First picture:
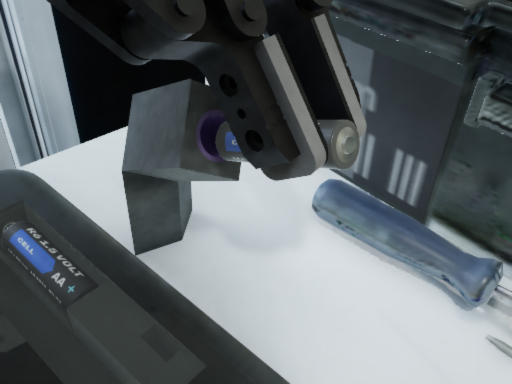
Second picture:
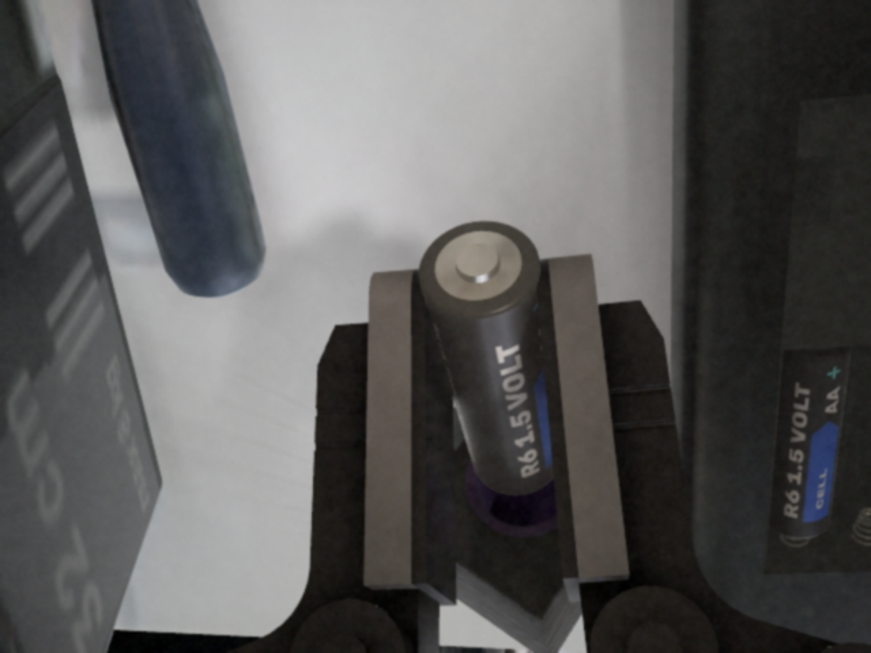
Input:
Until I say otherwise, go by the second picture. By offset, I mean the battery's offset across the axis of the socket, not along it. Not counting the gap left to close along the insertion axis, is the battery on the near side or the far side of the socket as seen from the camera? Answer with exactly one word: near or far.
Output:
far
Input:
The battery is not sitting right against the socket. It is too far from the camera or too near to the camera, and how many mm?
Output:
Too far from the camera, by 2.4 mm.
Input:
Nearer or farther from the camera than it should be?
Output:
farther
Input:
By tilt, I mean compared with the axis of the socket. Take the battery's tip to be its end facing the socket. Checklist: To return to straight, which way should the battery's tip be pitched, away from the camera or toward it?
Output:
The tip should be pitched 6.3° away from the camera.
